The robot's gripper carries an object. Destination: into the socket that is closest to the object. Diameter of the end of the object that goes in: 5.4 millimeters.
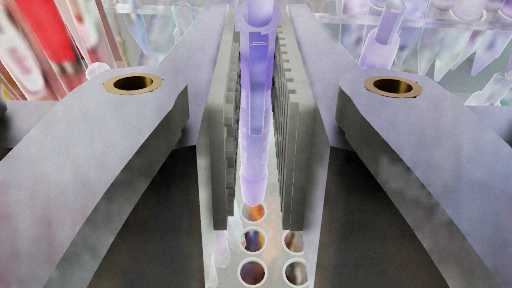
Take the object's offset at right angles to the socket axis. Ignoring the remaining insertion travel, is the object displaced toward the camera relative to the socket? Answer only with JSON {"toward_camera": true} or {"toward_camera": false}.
{"toward_camera": false}
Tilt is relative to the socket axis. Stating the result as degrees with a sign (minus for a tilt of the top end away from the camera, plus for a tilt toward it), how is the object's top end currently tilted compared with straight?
+5.6°
